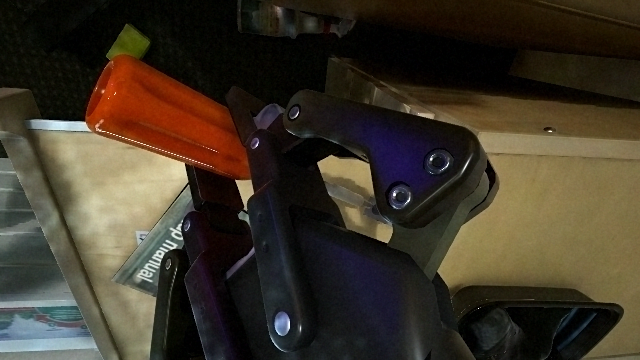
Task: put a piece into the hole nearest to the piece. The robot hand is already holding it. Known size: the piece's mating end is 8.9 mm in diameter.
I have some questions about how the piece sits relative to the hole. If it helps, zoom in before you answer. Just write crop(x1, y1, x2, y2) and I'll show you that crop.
crop(310, 160, 410, 260)
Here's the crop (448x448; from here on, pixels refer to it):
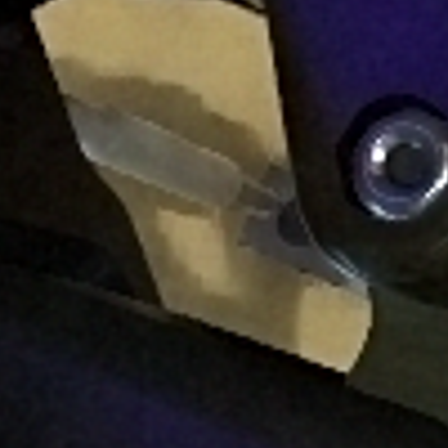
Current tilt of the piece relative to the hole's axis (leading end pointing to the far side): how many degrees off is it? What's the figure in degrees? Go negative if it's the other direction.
-8
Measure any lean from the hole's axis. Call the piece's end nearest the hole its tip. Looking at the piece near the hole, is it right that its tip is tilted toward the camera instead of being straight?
Yes
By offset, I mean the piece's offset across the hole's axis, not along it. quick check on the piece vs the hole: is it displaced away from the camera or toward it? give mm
toward the camera, 2.2 mm
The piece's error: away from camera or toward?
Toward the camera.
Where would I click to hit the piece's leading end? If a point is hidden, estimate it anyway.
(279,209)
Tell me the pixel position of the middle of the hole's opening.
(300,222)
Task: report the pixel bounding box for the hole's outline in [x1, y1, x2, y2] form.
[276, 197, 324, 246]
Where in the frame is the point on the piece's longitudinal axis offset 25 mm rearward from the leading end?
(210,179)
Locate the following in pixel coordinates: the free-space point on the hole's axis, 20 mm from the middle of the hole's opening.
(263,205)
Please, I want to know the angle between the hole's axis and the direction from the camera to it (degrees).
21°
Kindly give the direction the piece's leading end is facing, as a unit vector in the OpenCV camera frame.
[0.61, 0.28, 0.74]
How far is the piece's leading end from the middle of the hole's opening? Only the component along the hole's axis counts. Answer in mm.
17.6 mm
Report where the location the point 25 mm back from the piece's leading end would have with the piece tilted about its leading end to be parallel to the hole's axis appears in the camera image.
(227,186)
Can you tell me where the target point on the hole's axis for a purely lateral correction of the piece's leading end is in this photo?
(267,208)
